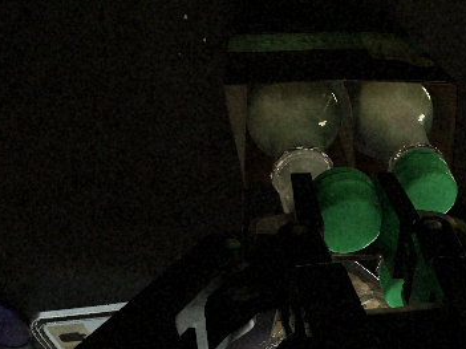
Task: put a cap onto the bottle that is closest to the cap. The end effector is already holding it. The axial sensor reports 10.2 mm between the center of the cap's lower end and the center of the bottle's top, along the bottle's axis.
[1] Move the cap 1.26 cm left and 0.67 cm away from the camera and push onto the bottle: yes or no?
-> Yes. It's already straight, so go ahead.
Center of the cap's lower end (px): [339, 195]
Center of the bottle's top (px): [306, 199]
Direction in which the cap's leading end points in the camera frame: [-0.02, -0.50, 0.87]
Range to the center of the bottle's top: 19.1 cm
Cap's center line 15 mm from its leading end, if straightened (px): [346, 221]
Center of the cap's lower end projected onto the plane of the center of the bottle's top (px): [335, 179]
